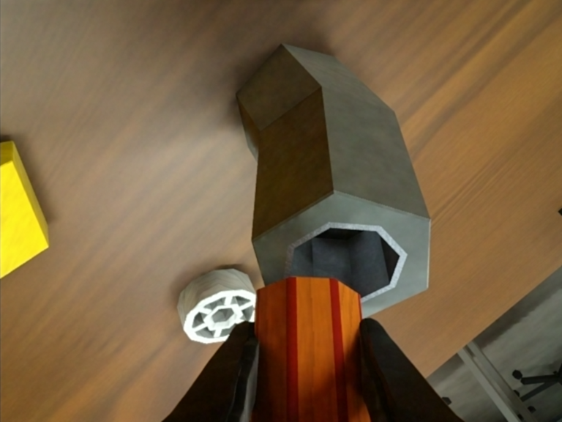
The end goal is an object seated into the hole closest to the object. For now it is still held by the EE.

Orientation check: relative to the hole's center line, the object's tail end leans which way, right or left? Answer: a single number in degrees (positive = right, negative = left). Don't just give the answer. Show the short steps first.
Leading end at (305, 300)
20 mm back along its center line: (308, 400)
If it were straight, that would be at (308, 390)
The difference has a component of 2.0 px left
At about 5.55 px/mm, that's 2.0 / 5.55 = 0.4 mm
Its tail end leans asin(0.4 / 20) = 1° that way, so its leading end points right
Answer: -1
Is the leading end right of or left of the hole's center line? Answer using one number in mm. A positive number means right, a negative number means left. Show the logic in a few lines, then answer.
Leading end at (305, 300), hole at (343, 267)
Gap along the axis ≈ 7.4 mm
Pushed straight in, it lands at (304, 274)
Its miss has a component of 39.2 px left
Scale that way ≈ 4.6 px/mm
Offset = 39.2 / 4.6 = 8.5 mm
Answer: -8.5
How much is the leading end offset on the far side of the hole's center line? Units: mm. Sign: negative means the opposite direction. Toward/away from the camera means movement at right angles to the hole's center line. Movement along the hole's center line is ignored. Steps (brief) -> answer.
Leading end at (305, 300), hole at (343, 267)
Gap along the axis ≈ 7.4 mm
Pushed straight in, it lands at (304, 274)
Its miss has a component of 4.5 px away from the camera
Scale that way ≈ 3.1 px/mm
Offset = 4.5 / 3.1 = 1.5 mm
Answer: 1.5
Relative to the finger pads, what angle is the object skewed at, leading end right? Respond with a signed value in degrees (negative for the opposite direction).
0
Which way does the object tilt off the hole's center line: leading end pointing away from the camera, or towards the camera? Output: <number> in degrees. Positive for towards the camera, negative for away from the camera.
13
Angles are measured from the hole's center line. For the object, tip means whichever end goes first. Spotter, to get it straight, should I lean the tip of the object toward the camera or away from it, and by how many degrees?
Away from the camera, 13°
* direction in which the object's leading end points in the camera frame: [0.00, -0.80, 0.59]
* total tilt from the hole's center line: 13°
